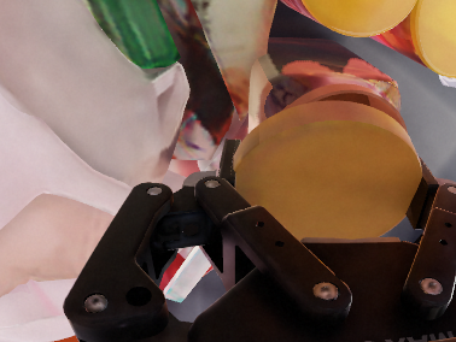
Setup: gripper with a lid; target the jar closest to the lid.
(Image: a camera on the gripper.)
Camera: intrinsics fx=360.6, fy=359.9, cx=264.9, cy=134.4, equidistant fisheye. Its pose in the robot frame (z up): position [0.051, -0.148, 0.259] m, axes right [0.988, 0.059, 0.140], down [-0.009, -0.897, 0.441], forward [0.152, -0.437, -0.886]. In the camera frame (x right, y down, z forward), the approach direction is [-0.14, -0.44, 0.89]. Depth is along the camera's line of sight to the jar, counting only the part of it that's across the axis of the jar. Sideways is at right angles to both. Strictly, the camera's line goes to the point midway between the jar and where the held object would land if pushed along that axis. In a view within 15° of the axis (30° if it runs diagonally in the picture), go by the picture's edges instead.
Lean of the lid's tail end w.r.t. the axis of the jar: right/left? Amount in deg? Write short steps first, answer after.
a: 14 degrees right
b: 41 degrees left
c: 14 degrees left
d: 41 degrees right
Leading end at (324, 179)
10 mm back along its center line: (327, 197)
If it were straight, that would be at (331, 193)
The difference has a component of 5.9 px left
At about 2.51 px/mm, that's 5.9 / 2.51 = 2.4 mm
Its tail end leans asin(2.4 / 10) = 14° that way, so its leading end points right
Answer: c

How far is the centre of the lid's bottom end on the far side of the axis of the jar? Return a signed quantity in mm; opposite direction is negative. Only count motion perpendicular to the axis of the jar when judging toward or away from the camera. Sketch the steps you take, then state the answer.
Leading end at (324, 179), jar at (341, 162)
Gap along the axis ≈ 21.3 mm
Pushed straight on, it lands at (311, 155)
Its miss has a component of 20.6 px towards the camera
Scale that way ≈ 1.71 px/mm
Offset = 20.6 / 1.71 = 12.0 mm
Answer: -12.0

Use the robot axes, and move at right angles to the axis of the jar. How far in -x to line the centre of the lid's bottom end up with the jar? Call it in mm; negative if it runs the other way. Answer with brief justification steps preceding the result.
Move right ≈ 10.5 mm, along [0.83, 0.55, 0.00]
Move away from the camera ≈ 12.0 mm, along [0.55, -0.83, 0.00]
x: 10.5 × 0.83 + 12.0 × 0.55 = 15.3 mm
Answer: -15.3

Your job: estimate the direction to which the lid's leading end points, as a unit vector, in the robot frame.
[0.14, 0.21, -0.97]

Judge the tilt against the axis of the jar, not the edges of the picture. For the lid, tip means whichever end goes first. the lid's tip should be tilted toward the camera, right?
no

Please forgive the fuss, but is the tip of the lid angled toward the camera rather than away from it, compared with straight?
Yes

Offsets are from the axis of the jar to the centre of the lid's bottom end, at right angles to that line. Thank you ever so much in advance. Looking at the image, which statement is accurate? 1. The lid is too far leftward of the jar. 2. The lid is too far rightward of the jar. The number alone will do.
1
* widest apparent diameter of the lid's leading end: 186 px
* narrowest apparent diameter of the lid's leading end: 132 px
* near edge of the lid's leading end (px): (279, 112)
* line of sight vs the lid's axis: 46 degrees
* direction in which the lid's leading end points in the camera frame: [0.01, -0.62, 0.78]
